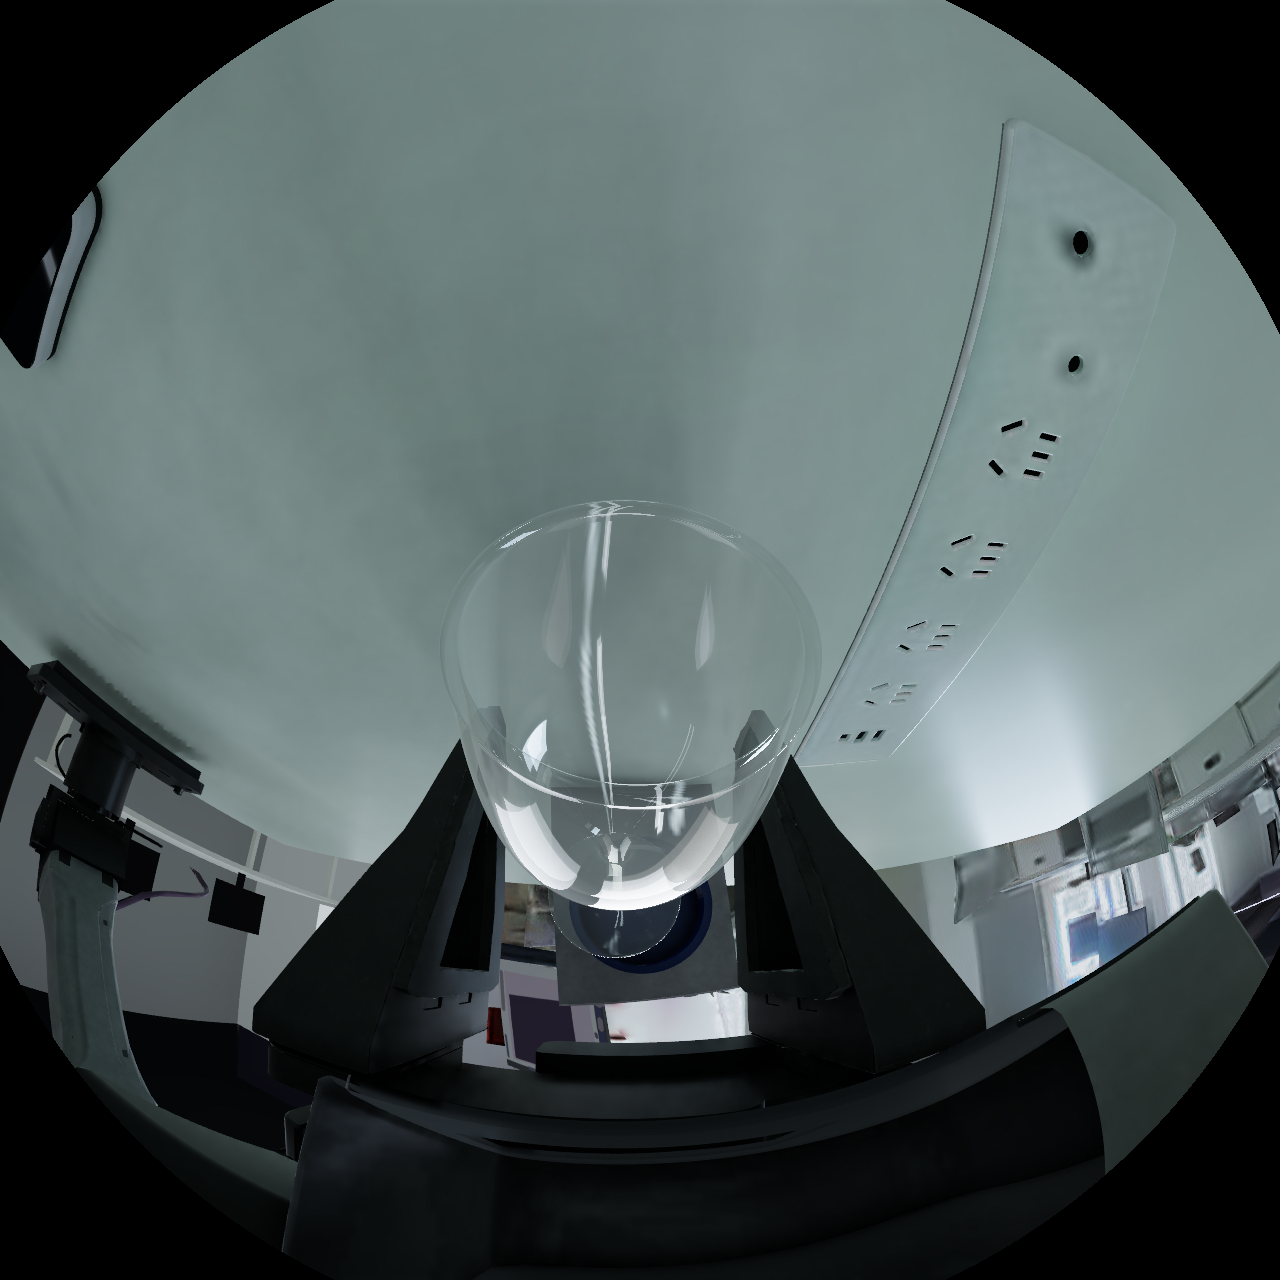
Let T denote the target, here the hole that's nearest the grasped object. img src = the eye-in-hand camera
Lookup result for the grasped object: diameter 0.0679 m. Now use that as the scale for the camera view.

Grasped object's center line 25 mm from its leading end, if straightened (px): (620, 888)
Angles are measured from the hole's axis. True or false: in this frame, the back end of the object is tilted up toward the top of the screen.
True
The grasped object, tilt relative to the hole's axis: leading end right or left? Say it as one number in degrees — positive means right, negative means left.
5.8
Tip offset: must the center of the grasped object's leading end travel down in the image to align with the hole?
Yes
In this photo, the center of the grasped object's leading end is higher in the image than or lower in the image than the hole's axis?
Higher
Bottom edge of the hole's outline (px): (642, 965)
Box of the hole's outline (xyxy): [578, 844, 703, 964]
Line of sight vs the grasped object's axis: 9.0 degrees
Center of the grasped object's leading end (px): (614, 894)
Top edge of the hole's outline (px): (642, 844)
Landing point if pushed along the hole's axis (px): (612, 897)
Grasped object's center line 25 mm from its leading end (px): (615, 886)
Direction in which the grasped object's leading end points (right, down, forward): [-0.06, 0.63, 0.78]
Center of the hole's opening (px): (642, 904)
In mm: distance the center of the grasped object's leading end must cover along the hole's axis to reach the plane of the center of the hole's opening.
Hard to tell when looking along the axis: about 0 to 28 mm. A look from the side would settle it.
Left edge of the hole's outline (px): (578, 901)
